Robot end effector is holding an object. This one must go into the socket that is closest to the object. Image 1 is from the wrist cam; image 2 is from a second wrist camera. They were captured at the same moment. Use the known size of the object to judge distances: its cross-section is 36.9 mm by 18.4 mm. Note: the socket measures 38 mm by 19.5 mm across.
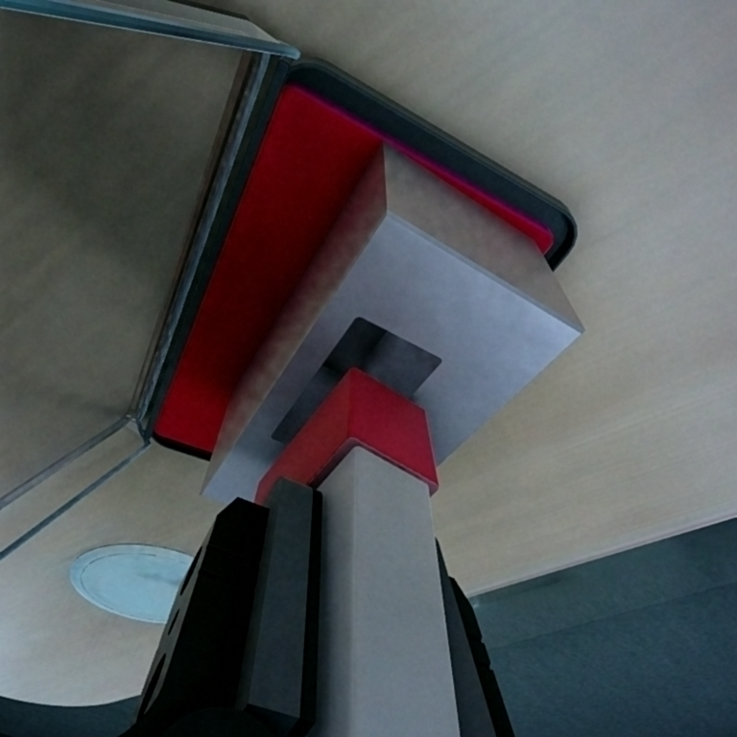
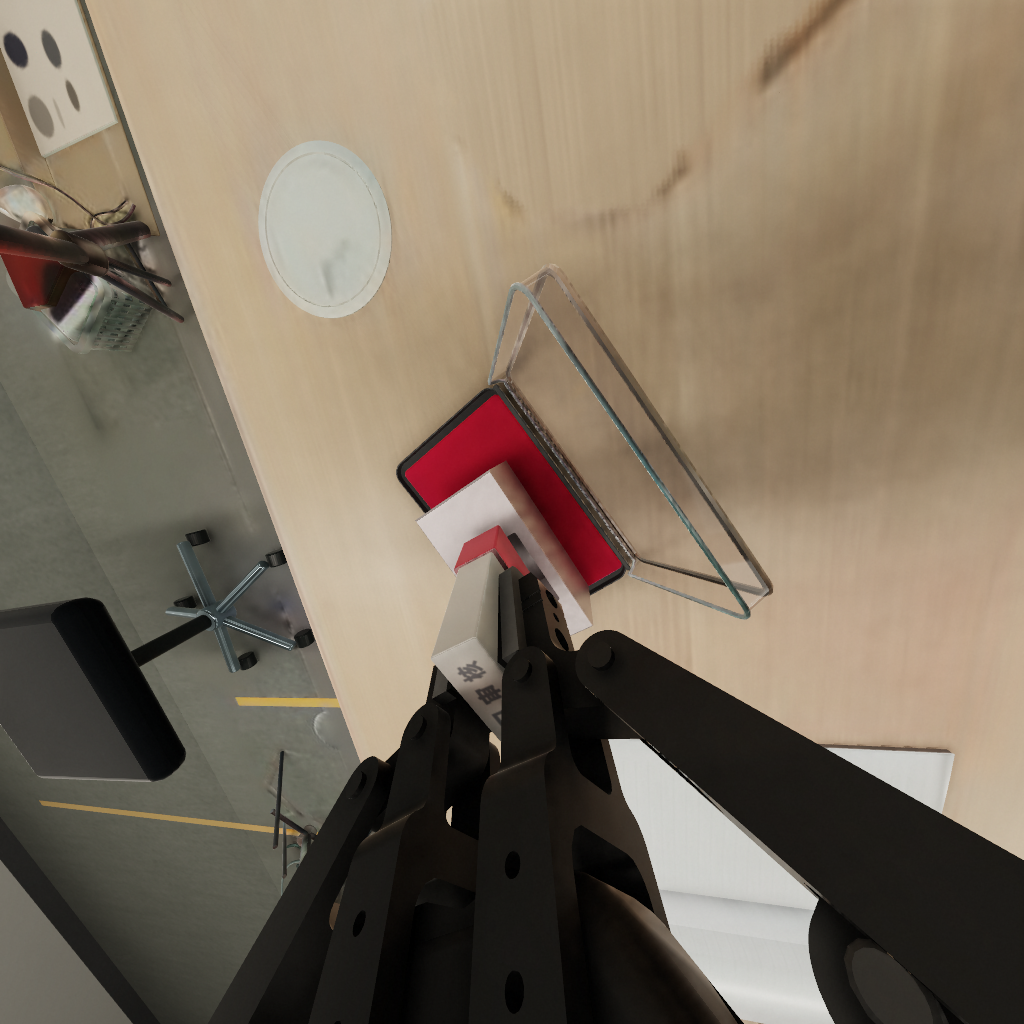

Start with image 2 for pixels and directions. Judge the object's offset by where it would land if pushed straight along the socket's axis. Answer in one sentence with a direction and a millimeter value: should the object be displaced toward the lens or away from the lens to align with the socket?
It should be displaced 3.4 mm away from the lens.
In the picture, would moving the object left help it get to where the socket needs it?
No
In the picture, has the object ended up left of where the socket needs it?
Yes
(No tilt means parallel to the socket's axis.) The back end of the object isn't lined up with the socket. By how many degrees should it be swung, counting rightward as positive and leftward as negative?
-9°
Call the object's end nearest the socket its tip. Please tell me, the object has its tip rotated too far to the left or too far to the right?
Too far to the left.
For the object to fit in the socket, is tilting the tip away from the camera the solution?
Yes
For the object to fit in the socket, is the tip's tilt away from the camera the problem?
No
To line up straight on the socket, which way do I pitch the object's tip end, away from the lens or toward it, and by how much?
Away from the lens, 2°
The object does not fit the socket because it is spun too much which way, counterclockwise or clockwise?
clockwise
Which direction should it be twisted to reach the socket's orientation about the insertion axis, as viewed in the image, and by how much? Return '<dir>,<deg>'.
counterclockwise,4
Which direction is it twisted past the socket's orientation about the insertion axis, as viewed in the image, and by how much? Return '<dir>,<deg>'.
clockwise,4
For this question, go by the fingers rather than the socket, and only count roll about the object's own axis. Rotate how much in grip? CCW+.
+7°
